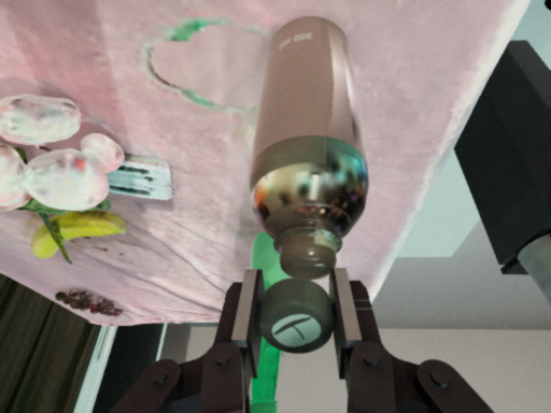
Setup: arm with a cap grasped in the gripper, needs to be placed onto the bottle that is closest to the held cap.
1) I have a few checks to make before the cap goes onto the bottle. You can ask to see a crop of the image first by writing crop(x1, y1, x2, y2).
crop(220, 230, 350, 360)
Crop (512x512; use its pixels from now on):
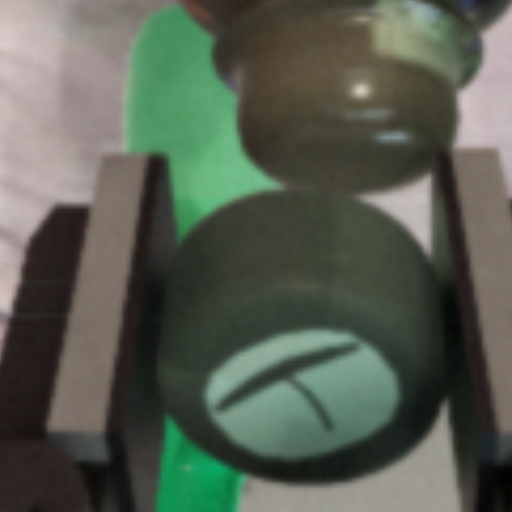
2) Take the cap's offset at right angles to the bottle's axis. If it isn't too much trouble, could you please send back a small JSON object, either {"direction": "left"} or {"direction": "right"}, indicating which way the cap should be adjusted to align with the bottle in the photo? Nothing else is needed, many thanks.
{"direction": "right"}
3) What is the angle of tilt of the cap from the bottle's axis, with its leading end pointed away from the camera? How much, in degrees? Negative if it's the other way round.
27
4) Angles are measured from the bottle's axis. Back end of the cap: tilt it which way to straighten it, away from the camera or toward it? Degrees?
Away from the camera, 27°
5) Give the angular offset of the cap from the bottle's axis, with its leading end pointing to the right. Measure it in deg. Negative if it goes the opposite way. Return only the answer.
-1
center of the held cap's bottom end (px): (302, 284)
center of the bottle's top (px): (347, 170)
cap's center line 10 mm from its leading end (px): (303, 354)
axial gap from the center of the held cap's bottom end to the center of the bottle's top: 13.4 mm
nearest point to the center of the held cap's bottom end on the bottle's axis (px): (350, 285)
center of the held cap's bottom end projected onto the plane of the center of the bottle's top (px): (302, 169)
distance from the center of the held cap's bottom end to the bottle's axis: 5.2 mm
